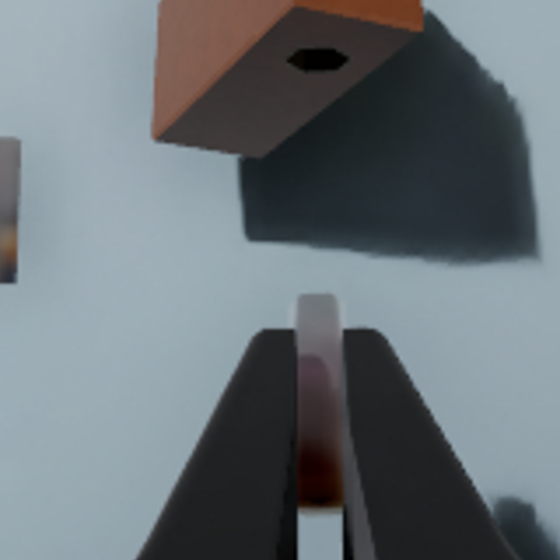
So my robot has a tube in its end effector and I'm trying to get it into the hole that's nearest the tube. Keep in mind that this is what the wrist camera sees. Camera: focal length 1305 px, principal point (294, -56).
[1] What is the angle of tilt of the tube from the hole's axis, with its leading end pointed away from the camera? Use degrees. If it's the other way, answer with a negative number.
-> 12
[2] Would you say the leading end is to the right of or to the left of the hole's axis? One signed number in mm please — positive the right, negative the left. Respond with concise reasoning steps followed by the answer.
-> Leading end at (317, 304), hole at (318, 60)
Gap along the axis ≈ 19.5 mm
Pushed straight in, it lands at (315, 95)
Its miss has a component of 3.1 px to the left
Scale that way ≈ 10.97 px/mm
Offset = 3.1 / 10.97 = 0.3 mm
=> -0.3
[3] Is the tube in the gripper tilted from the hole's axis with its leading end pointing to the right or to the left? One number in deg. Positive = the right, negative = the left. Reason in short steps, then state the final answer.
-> Leading end at (317, 304)
10 mm back along its center line: (319, 419)
If it were straight, that would be at (318, 426)
The difference has a component of 0.8 px to the right
At about 12.19 px/mm, that's 0.8 / 12.19 = 0.1 mm
Its rear end leans asin(0.1 / 10) = 1° that way, so its leading end points to the left
=> -1
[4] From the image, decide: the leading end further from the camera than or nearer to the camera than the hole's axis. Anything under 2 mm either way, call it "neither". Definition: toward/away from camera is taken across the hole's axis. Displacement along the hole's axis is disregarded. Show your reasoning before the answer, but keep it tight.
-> Leading end at (317, 304), hole at (318, 60)
Gap along the axis ≈ 19.5 mm
Pushed straight in, it lands at (315, 95)
Its miss has a component of 35.1 px further from the camera
Scale that way ≈ 4.42 px/mm
Offset = 35.1 / 4.42 = 7.9 mm
=> further
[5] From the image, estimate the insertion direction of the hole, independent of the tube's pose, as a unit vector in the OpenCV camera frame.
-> [0.00, -0.87, 0.49]
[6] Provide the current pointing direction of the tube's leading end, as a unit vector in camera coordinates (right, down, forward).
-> [0.00, -0.75, 0.66]
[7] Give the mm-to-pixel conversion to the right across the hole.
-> 11.3
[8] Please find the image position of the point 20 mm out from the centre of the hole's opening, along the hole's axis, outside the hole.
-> (320, 285)
